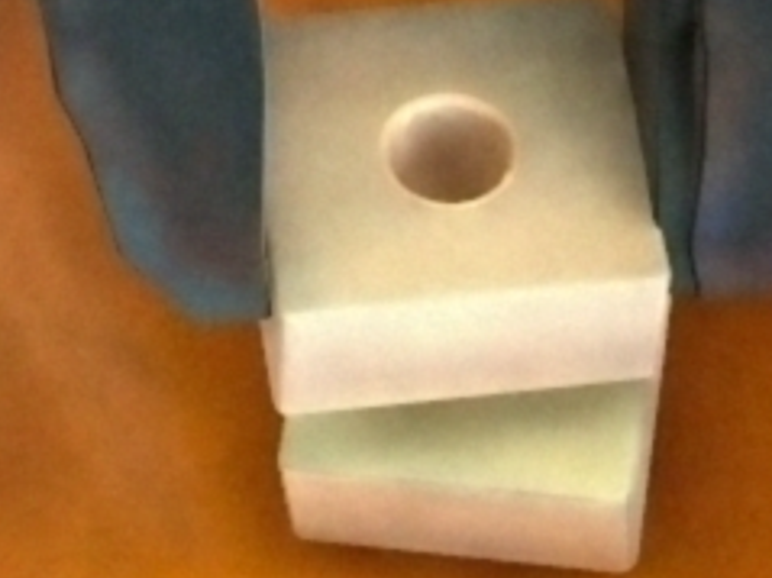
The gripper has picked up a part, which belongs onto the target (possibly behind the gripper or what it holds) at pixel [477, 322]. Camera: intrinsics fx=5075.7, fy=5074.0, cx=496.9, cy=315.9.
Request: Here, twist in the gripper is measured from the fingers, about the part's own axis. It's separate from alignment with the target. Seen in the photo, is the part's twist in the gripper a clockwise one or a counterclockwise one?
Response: It's a counterclockwise twist.
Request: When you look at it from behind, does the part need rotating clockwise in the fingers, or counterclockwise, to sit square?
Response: clockwise
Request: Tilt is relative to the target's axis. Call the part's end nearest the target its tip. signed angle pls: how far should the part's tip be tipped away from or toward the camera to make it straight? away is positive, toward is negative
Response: +9°
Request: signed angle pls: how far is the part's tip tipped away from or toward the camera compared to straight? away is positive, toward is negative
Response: -9°
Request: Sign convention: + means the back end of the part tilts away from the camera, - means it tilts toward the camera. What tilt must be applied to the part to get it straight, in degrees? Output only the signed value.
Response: -9
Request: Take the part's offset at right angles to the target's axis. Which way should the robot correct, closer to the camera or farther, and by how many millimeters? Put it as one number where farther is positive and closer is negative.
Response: -4 mm
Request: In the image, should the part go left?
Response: No
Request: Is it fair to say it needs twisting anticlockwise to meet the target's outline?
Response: No
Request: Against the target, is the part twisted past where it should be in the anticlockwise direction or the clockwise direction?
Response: anticlockwise
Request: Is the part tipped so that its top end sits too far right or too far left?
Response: right
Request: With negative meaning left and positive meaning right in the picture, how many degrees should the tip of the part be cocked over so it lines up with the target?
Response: 7°
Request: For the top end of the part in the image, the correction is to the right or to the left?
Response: left
